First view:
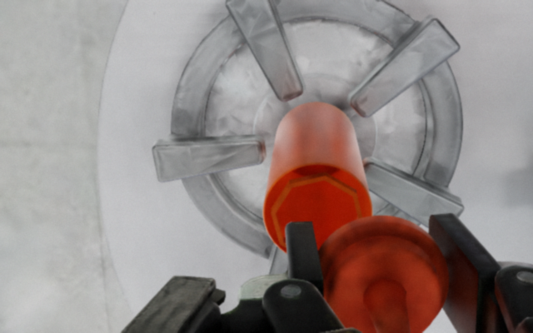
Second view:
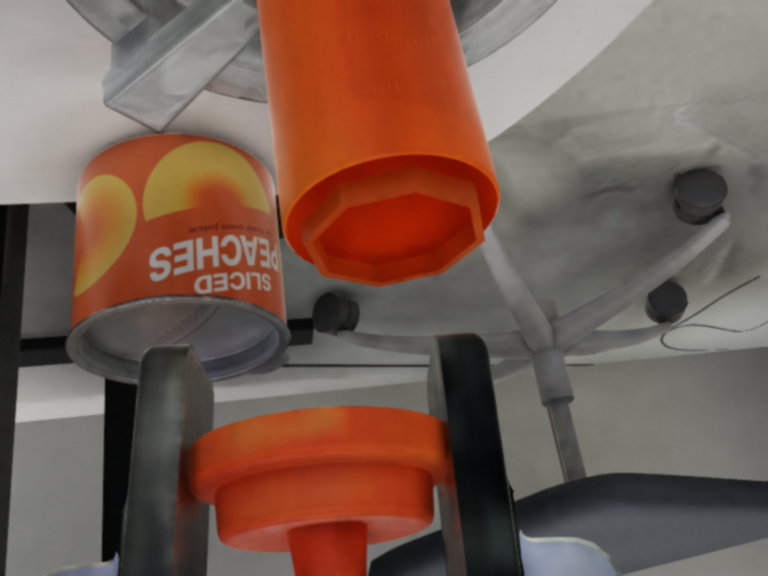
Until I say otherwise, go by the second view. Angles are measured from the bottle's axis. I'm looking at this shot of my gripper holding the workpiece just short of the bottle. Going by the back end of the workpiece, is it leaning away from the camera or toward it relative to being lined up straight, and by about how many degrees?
Away from the camera, 3°
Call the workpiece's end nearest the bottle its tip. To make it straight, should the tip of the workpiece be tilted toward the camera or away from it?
The tip should be tilted 3° away from the camera.
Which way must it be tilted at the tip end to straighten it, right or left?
left
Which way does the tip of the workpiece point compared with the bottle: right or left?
Right
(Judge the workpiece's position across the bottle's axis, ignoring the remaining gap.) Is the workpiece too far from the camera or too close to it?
Too close to the camera, by 3 mm.
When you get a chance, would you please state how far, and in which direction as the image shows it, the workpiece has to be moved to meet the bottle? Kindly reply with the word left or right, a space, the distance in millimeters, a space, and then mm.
right 15 mm
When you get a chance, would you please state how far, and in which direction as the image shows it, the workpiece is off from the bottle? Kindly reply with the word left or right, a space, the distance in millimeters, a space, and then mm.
left 15 mm
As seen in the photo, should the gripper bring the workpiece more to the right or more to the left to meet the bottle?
It should bring it more to the right.
